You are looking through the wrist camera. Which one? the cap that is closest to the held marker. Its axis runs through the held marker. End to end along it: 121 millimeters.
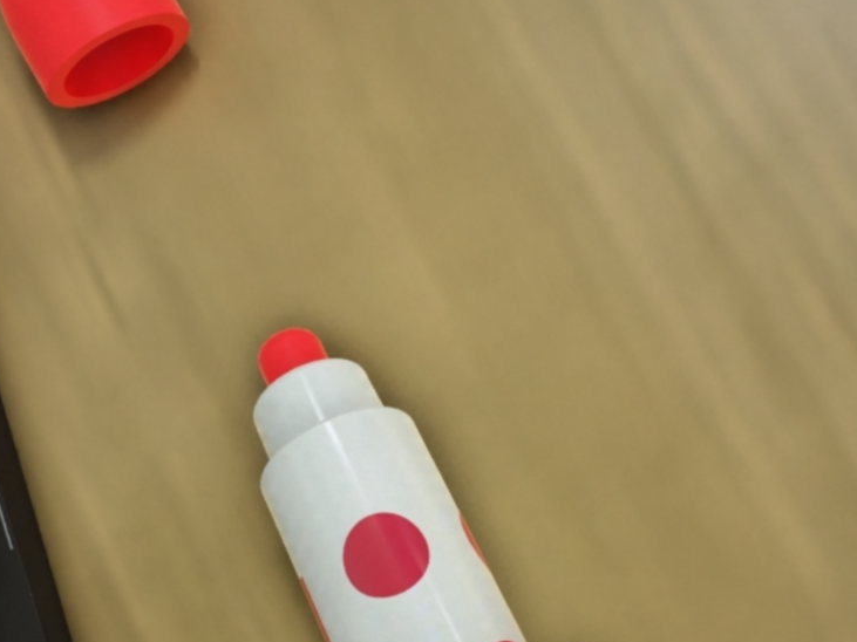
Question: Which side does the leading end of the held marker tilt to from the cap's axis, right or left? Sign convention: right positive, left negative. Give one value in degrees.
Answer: 4.3
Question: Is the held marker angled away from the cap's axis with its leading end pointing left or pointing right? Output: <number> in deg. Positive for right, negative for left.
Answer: 4.3
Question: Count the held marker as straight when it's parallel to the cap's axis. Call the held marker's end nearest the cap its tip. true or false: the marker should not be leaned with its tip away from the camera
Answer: true
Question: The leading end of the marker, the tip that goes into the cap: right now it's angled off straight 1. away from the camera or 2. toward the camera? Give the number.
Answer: 1
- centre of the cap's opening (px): (119, 61)
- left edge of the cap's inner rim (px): (65, 92)
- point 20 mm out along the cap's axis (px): (210, 217)
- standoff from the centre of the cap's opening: 36 mm
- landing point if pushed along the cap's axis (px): (119, 60)
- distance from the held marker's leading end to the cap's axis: 0 mm
